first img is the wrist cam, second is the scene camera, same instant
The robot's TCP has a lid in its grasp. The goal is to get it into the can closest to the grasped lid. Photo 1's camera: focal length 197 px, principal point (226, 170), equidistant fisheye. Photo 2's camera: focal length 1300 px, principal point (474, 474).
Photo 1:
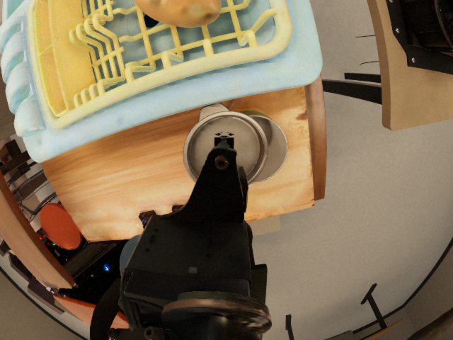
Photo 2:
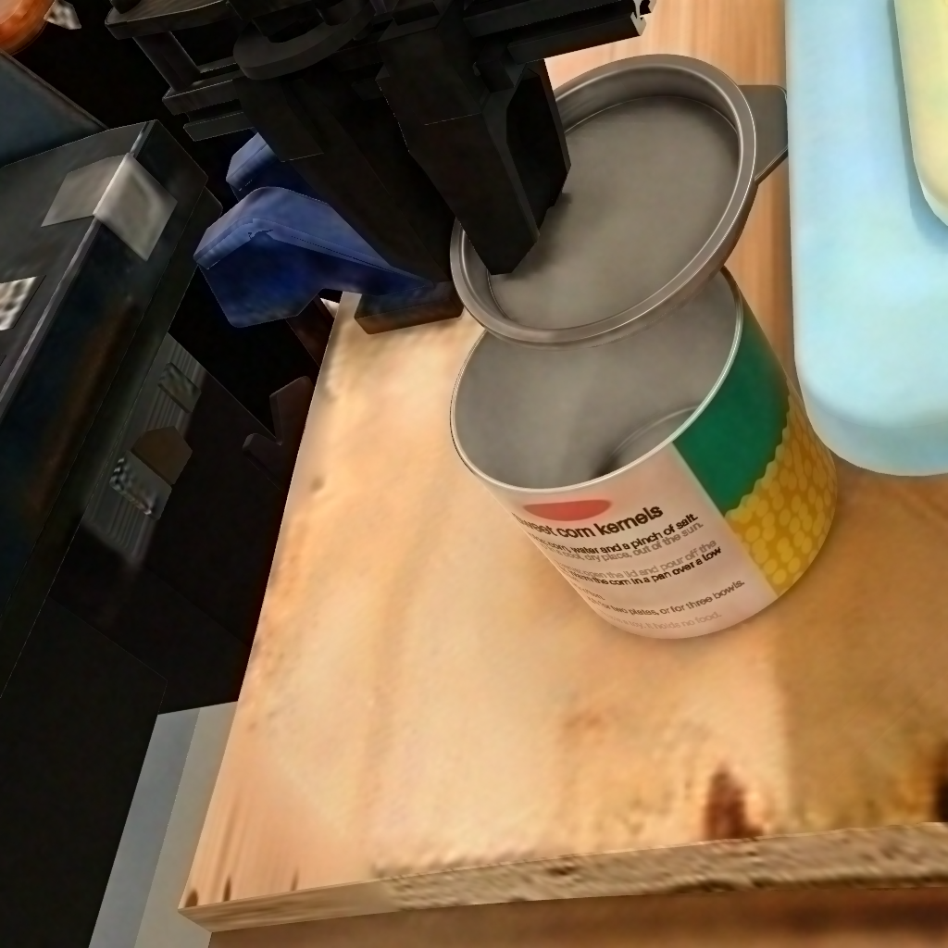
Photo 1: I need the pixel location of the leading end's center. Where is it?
(225, 151)

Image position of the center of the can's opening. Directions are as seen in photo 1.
(252, 151)

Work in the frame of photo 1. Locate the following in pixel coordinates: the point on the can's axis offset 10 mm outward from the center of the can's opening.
(254, 156)

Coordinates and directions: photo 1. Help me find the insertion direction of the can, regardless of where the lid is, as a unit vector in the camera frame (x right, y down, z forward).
[-0.02, -0.43, 0.90]

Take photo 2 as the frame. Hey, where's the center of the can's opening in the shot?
(587, 359)

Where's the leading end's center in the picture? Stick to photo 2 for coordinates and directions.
(615, 221)

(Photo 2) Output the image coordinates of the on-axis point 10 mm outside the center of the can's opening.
(563, 324)

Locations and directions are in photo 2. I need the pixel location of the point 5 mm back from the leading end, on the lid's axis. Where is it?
(602, 206)

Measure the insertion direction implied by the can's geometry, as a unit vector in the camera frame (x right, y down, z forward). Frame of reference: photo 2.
[0.50, 0.57, 0.66]

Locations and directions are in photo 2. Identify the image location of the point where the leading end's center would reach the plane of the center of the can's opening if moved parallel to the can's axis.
(641, 264)

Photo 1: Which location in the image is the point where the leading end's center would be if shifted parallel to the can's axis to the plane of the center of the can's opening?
(224, 146)

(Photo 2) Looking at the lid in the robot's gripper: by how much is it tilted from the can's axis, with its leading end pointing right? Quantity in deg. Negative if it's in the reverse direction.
6

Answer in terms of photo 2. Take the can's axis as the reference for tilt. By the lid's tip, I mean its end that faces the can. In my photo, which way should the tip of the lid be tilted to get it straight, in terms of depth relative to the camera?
Toward the camera

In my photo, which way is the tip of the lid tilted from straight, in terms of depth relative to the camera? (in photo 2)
Away from the camera

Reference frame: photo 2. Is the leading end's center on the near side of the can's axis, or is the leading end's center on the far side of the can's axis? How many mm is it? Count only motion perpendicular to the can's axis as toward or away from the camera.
far side, 14.6 mm

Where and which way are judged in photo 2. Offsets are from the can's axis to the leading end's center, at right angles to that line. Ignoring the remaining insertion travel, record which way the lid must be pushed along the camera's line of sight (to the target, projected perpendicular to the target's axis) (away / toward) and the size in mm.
Toward, 14.6 mm

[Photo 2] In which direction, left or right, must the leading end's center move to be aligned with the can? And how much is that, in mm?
left, 18.1 mm

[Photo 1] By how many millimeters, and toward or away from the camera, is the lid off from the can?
10.2 mm toward the camera.

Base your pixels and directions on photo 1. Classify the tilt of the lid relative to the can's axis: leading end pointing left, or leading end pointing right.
left

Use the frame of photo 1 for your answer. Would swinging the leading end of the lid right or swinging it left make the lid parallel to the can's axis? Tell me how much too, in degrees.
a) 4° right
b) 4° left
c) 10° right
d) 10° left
c
